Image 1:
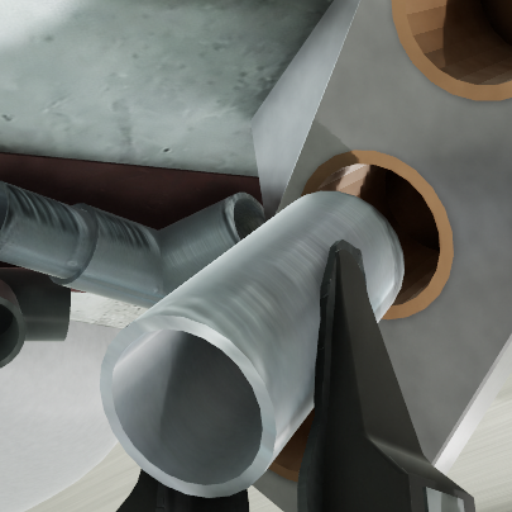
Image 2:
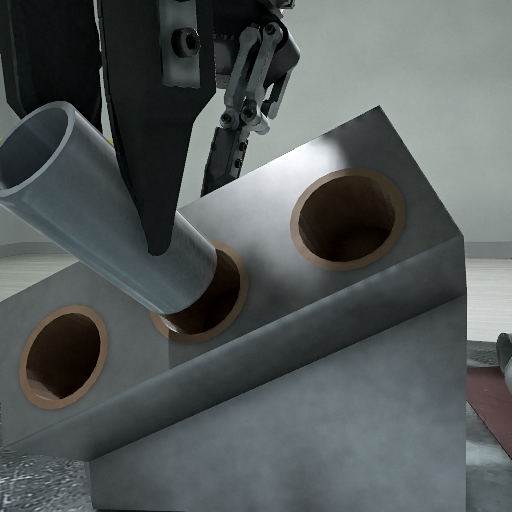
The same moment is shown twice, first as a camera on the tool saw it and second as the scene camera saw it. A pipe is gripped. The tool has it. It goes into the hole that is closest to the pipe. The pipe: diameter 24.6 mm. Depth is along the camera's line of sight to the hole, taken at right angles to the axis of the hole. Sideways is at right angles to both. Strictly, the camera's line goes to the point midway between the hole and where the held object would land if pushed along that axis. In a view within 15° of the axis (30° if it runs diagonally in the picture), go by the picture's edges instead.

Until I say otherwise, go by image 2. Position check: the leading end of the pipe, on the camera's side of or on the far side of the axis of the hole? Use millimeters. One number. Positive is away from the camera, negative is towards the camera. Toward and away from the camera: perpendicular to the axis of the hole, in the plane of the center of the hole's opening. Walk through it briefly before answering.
Image 2: leading end at (178, 273), hole at (197, 289)
Image 1: leading end at (335, 258), hole at (371, 236)
Let g be the gap along the axis, d the offset away from image 2's camera, and s the offset downward in image 2
s ≈ -0.2 mm
In image 2 it looks 6.8 mm out along the axis: 0.57 g + 0.82 d = 6.8
In image 1 it looks 7.3 mm out along the axis: 0.56 g - 0.69 d - 0.45 s = 7.3
Solving: g = 12.4 mm, d = -0.4 mm
Answer: -0.4

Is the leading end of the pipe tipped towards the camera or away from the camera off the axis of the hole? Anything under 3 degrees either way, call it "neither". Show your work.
If it were straight, the pipe would be seen about 38° from end-on
It's seen about 48° from end-on
Its rear end leans 48 - 38 = 10° away from the camera, so its leading end points towards the camera
Answer: towards

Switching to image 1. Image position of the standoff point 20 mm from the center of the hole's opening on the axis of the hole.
(314, 272)

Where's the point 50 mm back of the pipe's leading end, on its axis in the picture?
(197, 396)

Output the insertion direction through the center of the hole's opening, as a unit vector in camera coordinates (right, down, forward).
[0.54, -0.28, 0.79]

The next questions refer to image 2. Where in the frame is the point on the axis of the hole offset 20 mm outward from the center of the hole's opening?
(163, 261)

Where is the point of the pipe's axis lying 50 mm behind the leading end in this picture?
(39, 157)

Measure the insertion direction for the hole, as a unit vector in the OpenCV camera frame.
[0.35, 0.42, 0.84]

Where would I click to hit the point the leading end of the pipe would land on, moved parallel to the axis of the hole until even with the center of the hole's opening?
(198, 289)

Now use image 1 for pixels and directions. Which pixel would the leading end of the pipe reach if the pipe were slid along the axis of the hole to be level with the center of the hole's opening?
(369, 237)

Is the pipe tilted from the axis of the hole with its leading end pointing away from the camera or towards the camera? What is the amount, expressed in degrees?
away, 8 degrees
